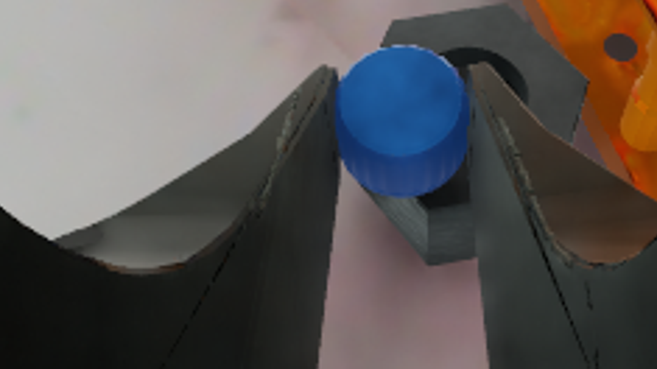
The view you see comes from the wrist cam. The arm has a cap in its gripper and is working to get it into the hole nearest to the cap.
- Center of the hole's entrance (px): [469, 98]
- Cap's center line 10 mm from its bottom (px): [400, 106]
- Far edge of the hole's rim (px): [468, 47]
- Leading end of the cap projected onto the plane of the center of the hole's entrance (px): [405, 171]
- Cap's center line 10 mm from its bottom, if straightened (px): [400, 106]
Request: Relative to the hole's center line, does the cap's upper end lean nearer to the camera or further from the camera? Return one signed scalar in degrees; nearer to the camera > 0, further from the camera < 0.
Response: 0
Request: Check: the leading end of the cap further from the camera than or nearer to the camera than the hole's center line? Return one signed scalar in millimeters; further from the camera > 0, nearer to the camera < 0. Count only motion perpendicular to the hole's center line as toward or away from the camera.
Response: -14.3
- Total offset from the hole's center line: 18.4 mm
